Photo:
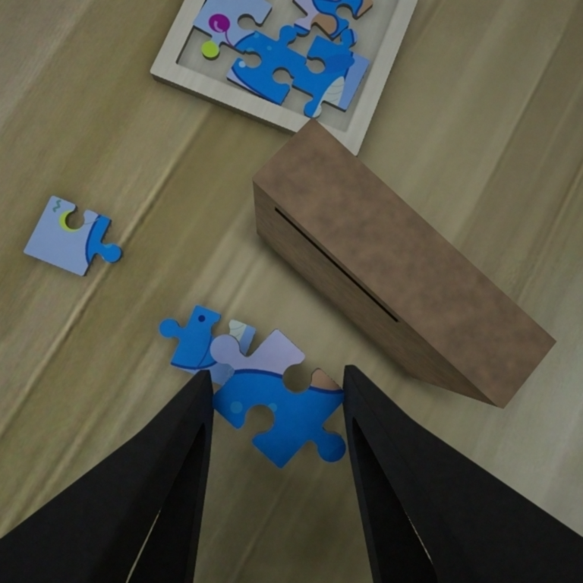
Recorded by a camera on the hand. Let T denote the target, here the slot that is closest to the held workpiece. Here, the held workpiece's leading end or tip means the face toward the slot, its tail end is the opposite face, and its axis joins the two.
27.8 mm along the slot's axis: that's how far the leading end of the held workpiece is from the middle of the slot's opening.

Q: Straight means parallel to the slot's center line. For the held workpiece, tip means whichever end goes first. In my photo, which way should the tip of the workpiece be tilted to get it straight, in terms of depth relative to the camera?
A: Away from the camera
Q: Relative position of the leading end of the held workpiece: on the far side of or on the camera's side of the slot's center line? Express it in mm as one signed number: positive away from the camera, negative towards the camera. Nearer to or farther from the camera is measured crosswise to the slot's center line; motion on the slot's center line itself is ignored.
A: -0.9
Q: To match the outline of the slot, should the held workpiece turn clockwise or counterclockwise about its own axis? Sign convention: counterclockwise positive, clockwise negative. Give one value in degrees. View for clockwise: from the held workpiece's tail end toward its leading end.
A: 2
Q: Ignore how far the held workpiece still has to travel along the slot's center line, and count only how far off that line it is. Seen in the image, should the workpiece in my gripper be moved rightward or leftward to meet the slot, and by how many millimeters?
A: Leftward, 14.5 mm
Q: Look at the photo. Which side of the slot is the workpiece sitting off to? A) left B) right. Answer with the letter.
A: B
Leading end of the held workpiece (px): [312, 361]
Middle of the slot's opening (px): [336, 265]
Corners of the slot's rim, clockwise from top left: [274, 206], [400, 322], [396, 322], [274, 209]
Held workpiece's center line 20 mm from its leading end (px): [267, 409]
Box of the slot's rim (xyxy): [274, 206, 400, 322]
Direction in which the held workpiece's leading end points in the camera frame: [0.68, -0.73, 0.03]
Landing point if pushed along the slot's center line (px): [371, 294]
